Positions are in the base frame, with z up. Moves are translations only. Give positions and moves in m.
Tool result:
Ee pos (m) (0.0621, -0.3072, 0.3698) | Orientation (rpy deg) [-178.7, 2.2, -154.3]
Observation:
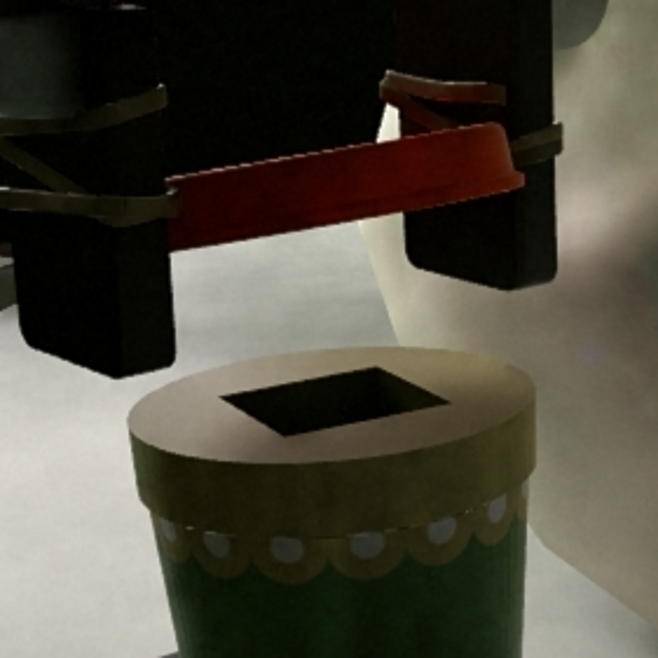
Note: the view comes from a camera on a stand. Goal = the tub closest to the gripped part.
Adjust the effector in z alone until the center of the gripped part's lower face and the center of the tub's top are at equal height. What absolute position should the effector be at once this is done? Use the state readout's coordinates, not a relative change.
(0.0621, -0.3072, 0.3501)
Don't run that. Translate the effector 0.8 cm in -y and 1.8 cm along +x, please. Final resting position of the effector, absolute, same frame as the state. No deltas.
(0.0801, -0.3152, 0.3698)
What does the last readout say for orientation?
[-178.7, 2.2, -154.3]
